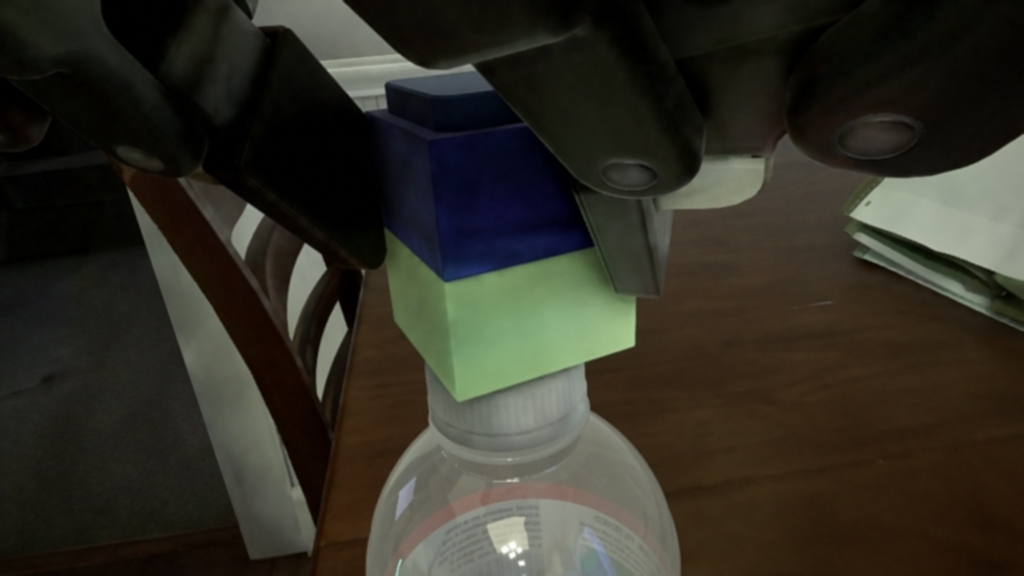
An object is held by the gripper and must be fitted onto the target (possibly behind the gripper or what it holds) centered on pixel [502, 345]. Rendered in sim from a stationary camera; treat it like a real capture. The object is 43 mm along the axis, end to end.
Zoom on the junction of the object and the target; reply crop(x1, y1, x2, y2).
crop(240, 30, 710, 500)
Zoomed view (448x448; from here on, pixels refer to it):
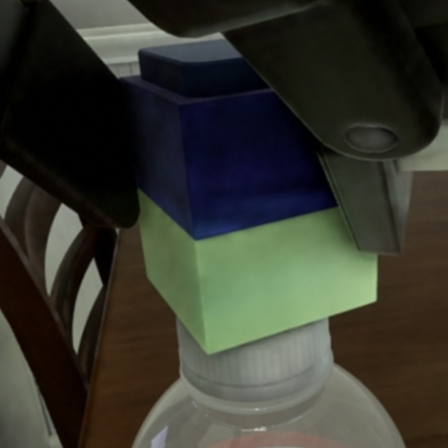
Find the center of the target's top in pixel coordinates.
(250, 300)
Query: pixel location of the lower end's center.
(255, 289)
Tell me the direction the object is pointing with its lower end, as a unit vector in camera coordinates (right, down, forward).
[0.06, 0.91, 0.40]
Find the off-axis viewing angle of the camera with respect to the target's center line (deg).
60.1
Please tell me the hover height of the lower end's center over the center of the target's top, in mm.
1
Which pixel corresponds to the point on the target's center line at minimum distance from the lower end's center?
(250, 295)
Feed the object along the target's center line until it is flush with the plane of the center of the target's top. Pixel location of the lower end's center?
(255, 294)
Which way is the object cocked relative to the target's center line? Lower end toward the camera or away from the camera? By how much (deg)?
1.1° toward
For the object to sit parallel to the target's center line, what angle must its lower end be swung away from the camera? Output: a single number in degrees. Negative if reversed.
1.1
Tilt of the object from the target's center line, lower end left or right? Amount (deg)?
0.9° left
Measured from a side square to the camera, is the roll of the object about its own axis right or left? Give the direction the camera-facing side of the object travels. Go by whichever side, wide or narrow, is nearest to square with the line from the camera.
Right
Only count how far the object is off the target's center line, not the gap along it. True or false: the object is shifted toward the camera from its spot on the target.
False
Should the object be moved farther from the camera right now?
No
